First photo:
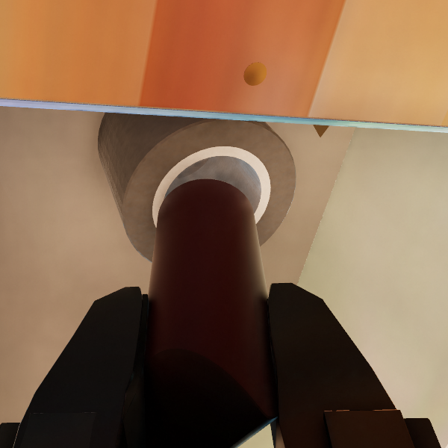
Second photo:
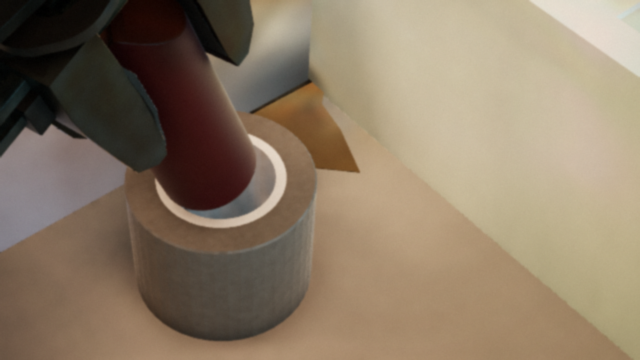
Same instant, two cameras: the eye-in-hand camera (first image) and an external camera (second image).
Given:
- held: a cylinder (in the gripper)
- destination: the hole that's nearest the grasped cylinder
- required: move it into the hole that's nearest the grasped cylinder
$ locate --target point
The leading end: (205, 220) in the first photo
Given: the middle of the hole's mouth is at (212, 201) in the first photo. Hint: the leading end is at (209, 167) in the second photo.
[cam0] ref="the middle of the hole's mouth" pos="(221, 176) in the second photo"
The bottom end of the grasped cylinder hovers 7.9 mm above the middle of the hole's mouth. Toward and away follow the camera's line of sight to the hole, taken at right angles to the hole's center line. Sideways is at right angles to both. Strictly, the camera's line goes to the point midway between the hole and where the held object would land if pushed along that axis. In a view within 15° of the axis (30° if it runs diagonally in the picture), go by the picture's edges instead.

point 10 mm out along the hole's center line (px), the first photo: (224, 221)
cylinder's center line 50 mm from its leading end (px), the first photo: (208, 349)
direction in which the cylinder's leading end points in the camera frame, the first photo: [0.05, -0.46, 0.89]
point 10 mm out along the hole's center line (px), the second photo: (220, 152)
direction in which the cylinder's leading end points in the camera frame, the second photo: [0.21, 0.48, 0.85]
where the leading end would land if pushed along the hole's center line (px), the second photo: (210, 187)
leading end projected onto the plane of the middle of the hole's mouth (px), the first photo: (197, 204)

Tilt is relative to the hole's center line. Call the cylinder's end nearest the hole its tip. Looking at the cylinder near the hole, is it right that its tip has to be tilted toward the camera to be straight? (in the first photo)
Yes

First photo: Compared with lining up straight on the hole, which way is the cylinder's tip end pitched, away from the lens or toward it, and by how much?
Away from the lens, 13°

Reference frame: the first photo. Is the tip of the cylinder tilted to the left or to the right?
The tip is tilted to the right.

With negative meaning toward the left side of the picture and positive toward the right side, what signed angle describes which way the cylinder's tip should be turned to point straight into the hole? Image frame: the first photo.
-14°
